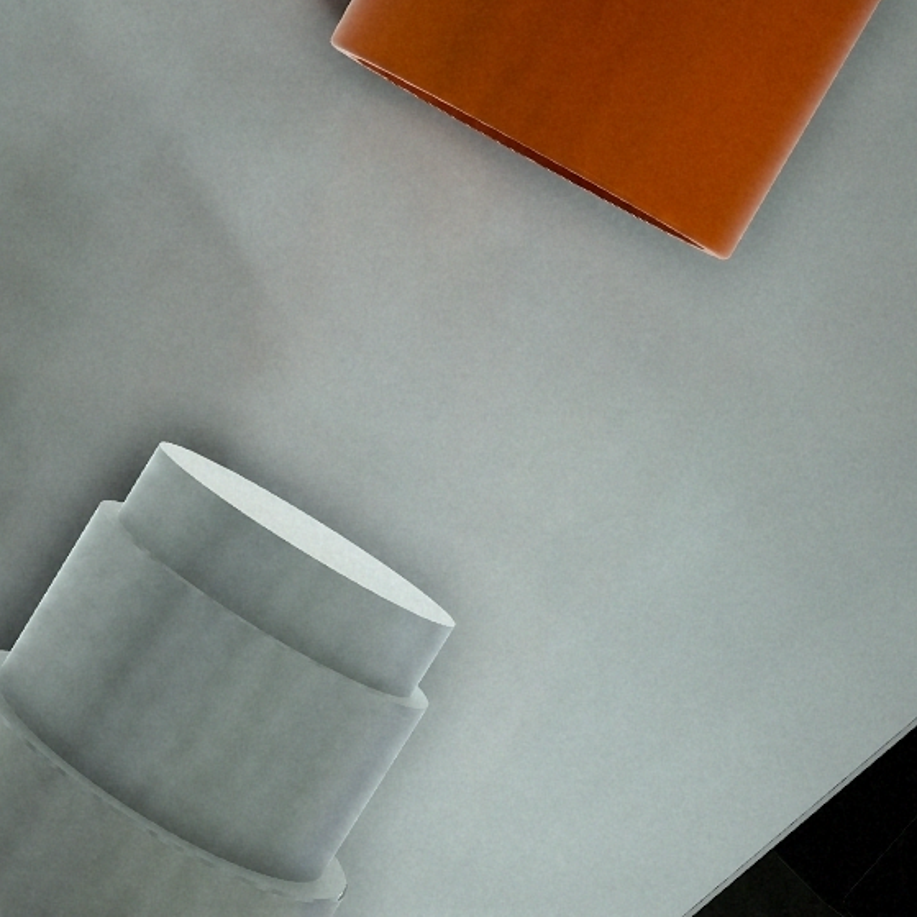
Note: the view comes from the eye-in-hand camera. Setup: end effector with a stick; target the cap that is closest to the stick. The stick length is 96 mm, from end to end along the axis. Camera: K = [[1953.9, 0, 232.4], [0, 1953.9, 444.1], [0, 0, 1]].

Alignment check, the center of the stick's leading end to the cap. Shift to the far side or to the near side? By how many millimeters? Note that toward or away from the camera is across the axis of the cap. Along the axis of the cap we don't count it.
Can't tell exactly from this view: somewhere between 5 mm to the near side and 13 mm to the far side. A closer look or another angle would help.
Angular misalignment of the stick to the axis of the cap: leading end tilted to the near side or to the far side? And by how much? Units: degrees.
far side, 6 degrees
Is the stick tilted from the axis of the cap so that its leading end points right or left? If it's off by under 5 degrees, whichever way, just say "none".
none
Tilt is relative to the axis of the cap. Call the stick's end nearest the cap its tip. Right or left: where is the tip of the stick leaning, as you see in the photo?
right
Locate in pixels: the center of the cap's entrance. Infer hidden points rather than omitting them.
[525, 152]
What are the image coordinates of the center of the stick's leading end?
[307, 532]
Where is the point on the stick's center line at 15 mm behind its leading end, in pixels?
[180, 738]
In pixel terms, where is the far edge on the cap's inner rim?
[523, 155]
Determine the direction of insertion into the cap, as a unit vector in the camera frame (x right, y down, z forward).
[0.47, -0.86, -0.18]
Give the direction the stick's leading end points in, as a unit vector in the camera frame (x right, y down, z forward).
[0.52, -0.85, -0.08]
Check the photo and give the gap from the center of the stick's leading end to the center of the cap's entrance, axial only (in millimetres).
26 mm
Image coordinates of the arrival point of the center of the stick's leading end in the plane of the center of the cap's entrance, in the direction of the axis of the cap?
[523, 149]
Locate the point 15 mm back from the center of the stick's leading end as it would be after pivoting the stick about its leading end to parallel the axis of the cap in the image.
[191, 737]
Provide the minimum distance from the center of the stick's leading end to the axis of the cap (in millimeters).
4 mm
